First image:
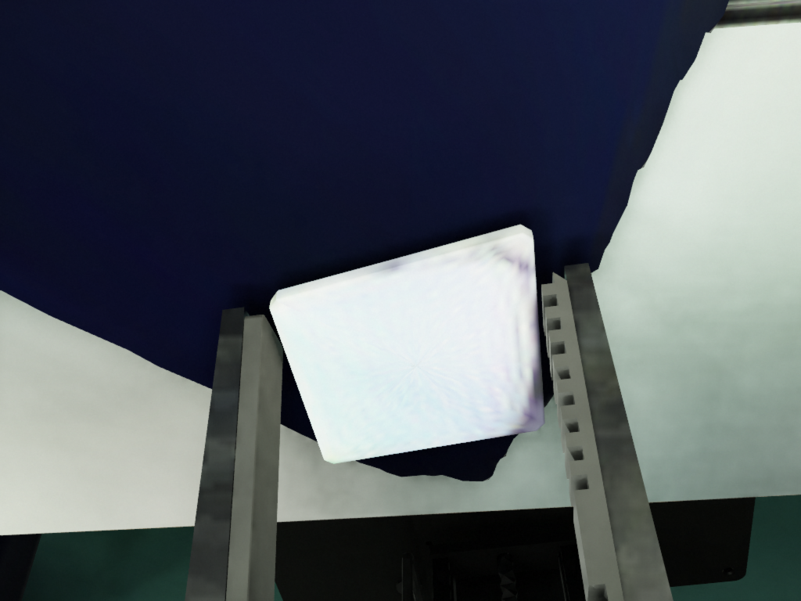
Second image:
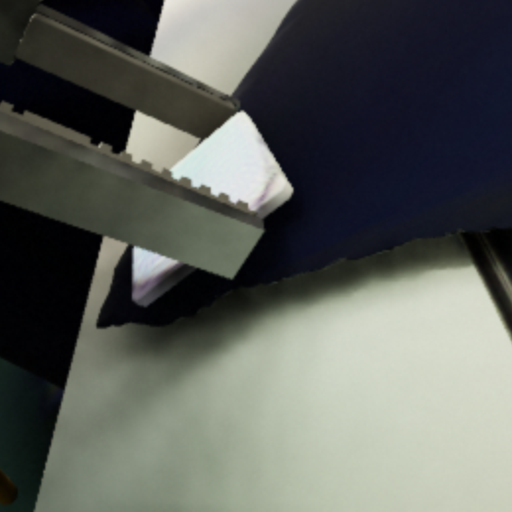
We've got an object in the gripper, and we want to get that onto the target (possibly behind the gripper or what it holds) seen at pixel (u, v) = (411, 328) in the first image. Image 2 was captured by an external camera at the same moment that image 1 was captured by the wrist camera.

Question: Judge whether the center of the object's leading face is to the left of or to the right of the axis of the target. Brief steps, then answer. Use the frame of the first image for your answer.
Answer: Leading end at (417, 349), target at (411, 328)
Gap along the axis ≈ 3.0 mm
Pushed straight on, it lands at (417, 338)
Its miss has a component of 5.3 px to the right
Scale that way ≈ 5.94 px/mm
Offset = 5.3 / 5.94 = 0.9 mm
So: right

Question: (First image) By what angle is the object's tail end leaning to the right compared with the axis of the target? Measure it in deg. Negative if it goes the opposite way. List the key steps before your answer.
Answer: Leading end at (417, 349)
10 mm back along its center line: (419, 391)
If it were straight, that would be at (418, 391)
The difference has a component of 0.4 px to the right
At about 6.36 px/mm, that's 0.4 / 6.36 = 0.1 mm
Its tail end leans asin(0.1 / 10) = 1° that way, so its leading end points to the left
So: 1

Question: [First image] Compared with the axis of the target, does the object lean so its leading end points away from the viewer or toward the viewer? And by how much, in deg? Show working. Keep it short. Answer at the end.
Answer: If it were straight, the object would be seen about 40° from end-on
It's seen about 41° from end-on
Its tail end leans 41 - 40 = 1° away from the viewer, so its leading end points toward the viewer
So: toward, 1°

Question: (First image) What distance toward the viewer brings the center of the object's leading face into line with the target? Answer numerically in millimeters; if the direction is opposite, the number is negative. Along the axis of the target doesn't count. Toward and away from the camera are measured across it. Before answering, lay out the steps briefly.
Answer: The first image: leading end at (417, 349), target at (411, 328)
The second image: leading end at (207, 200), target at (223, 201)
Let g be the gap along the axis, d the offset away from the first image's camera, and s the offset to the right in the first image
s ≈ 0.9 mm
In the first image it looks 3.5 mm out along the axis: 0.63 g + 0.78 d = 3.5
In the second image it looks 2.3 mm across the axis (down is positive): 0.86 d + 0.51 s = 2.3
Solving: g = 2.9 mm, d = 2.1 mm
So: 2.1
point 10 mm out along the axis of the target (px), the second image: (193, 175)
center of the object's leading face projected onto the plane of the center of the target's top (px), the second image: (216, 208)

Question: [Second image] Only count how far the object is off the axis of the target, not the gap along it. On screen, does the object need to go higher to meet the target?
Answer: Yes

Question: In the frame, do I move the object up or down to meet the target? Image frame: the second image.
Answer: up
